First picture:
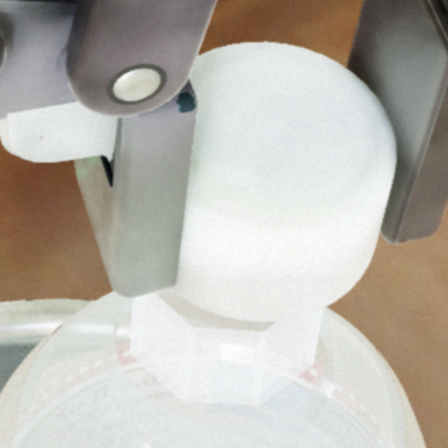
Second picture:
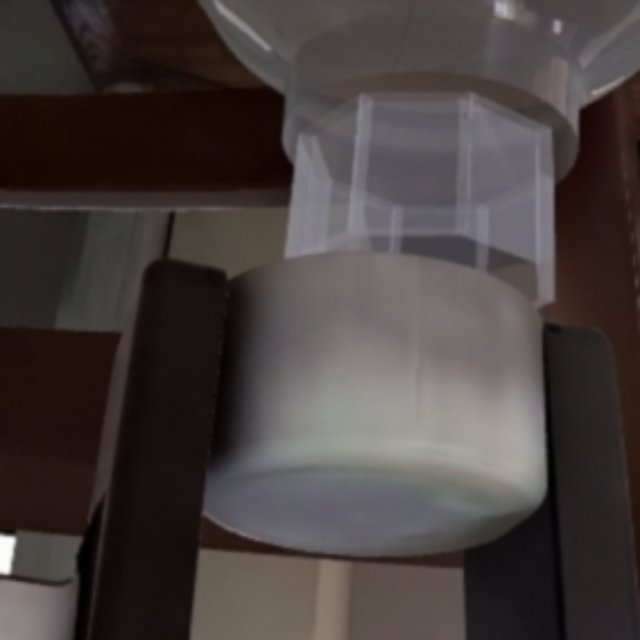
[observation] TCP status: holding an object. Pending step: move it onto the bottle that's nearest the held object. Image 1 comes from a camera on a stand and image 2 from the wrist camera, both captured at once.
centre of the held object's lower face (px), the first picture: [256, 217]
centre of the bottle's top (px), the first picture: [231, 263]
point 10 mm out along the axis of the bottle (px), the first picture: [237, 208]
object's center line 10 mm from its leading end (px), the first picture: [265, 168]
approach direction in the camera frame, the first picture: [-0.14, 0.72, 0.68]
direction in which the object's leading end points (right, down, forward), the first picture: [-0.17, 0.63, 0.75]
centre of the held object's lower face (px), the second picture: [371, 334]
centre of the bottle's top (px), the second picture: [423, 282]
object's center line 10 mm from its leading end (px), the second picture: [368, 438]
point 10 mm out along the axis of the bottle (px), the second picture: [417, 390]
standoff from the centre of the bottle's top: 4.6 mm
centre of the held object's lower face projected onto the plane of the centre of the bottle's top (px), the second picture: [374, 286]
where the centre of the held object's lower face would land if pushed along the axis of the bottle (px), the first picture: [252, 242]
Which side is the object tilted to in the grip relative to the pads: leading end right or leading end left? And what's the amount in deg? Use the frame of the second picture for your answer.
0°
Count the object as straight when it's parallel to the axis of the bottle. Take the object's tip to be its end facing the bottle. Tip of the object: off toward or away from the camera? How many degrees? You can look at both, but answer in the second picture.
Away, 6°
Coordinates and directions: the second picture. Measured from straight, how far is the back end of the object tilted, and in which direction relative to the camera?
6°, toward the camera
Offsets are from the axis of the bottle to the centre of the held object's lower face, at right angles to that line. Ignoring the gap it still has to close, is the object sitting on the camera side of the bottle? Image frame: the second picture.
No
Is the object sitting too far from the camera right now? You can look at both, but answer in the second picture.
Yes
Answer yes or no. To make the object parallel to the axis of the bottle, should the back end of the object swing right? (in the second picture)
no
